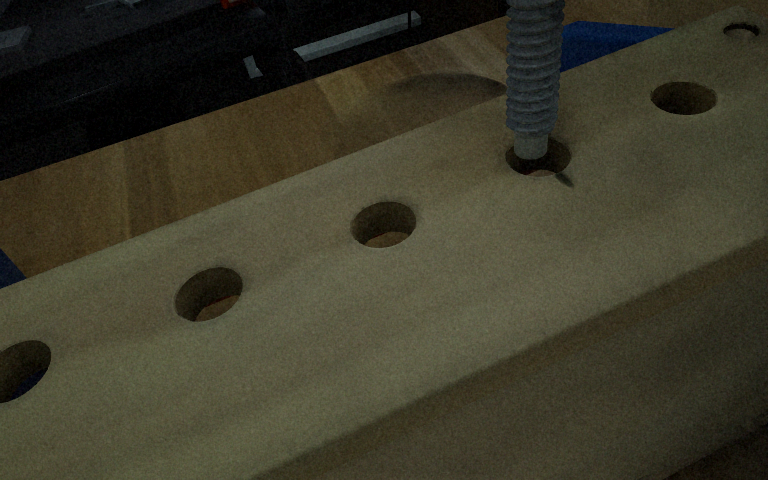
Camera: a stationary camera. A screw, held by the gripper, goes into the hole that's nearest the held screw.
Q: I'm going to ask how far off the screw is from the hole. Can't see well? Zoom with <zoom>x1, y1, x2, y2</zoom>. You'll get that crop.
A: <zoom>350, 0, 640, 290</zoom>
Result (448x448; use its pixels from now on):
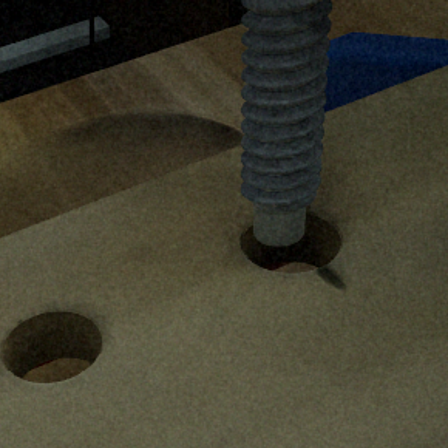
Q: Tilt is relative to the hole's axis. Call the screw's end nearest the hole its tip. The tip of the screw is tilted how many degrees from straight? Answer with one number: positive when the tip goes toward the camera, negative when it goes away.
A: +5.8°
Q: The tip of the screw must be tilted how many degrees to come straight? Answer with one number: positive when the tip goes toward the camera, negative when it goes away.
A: -5.8°
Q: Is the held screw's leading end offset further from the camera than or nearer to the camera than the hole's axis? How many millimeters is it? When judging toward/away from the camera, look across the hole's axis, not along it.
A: 1.9 mm nearer
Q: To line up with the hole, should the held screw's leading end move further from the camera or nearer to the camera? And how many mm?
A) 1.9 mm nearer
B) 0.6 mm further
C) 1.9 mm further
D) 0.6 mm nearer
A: C
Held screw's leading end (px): (278, 234)
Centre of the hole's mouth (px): (291, 240)
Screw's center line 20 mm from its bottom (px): (283, 107)
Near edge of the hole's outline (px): (290, 272)
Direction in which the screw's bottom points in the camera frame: [0.13, 0.75, 0.64]
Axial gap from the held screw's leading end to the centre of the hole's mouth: 2.6 mm
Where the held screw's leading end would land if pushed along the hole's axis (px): (278, 248)
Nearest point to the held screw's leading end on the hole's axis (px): (291, 226)
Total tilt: 5.8°
